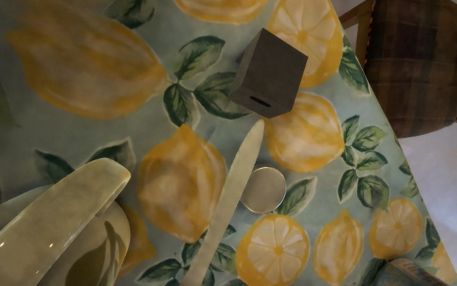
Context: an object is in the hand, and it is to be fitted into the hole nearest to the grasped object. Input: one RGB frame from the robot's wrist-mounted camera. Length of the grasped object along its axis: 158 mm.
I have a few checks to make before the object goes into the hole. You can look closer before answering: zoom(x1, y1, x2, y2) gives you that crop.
zoom(210, 60, 340, 190)
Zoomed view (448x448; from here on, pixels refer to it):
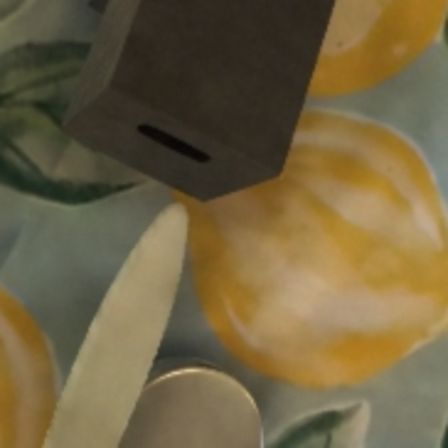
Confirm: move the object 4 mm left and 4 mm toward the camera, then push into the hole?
No. Tilt the object's back end 4° right and 10° toward the camera, pivoting on its leading end. Then make that move, and slide it straight in.
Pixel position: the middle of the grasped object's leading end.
(180, 203)
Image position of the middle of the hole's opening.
(174, 143)
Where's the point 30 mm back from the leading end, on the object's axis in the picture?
(109, 372)
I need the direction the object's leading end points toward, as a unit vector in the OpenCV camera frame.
[0.38, -0.92, -0.02]
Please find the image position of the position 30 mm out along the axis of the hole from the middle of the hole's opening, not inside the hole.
(113, 319)
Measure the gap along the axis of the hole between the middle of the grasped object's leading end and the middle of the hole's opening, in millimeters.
8 mm
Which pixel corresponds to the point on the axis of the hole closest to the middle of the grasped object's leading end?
(159, 187)
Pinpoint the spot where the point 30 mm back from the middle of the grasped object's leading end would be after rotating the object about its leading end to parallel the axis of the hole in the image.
(121, 377)
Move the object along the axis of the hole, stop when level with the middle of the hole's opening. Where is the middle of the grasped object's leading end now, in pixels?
(194, 161)
